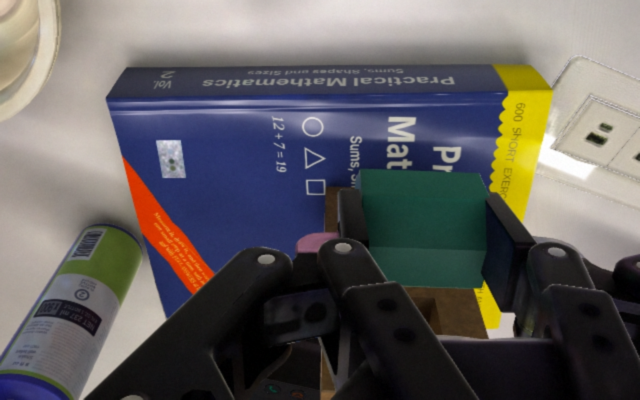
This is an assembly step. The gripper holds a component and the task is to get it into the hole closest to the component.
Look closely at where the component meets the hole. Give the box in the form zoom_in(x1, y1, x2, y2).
zoom_in(280, 100, 580, 400)
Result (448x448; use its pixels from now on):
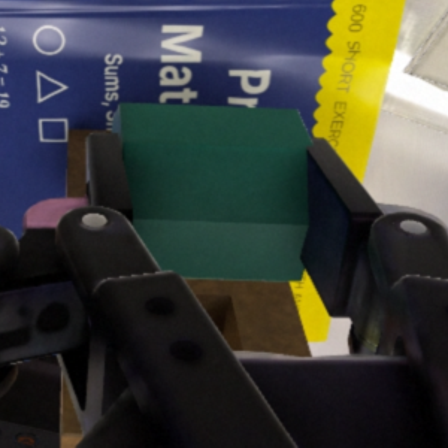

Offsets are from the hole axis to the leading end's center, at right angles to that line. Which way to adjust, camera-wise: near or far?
Far.

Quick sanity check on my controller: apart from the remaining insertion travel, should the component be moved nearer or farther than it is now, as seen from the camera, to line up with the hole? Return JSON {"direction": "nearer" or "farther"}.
{"direction": "farther"}

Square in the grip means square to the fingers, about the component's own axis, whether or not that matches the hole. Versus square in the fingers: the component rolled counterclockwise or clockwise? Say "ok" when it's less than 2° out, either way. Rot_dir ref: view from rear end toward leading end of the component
ok

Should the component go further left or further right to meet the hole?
left

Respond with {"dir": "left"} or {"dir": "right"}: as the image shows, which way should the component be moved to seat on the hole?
{"dir": "left"}

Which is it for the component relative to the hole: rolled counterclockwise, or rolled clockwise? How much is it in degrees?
counterclockwise, 1°

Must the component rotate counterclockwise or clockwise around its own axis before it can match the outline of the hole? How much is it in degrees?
clockwise, 1°

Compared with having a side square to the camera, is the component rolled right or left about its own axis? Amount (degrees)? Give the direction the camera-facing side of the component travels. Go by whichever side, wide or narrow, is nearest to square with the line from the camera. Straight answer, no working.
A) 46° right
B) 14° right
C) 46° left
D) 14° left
B

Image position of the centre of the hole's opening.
(168, 344)

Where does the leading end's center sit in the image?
(190, 255)

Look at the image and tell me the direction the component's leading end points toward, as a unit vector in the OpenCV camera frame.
[-0.04, 0.82, 0.57]

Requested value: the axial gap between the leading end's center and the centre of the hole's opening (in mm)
43.9 mm

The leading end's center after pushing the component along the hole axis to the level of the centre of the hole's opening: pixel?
(170, 372)
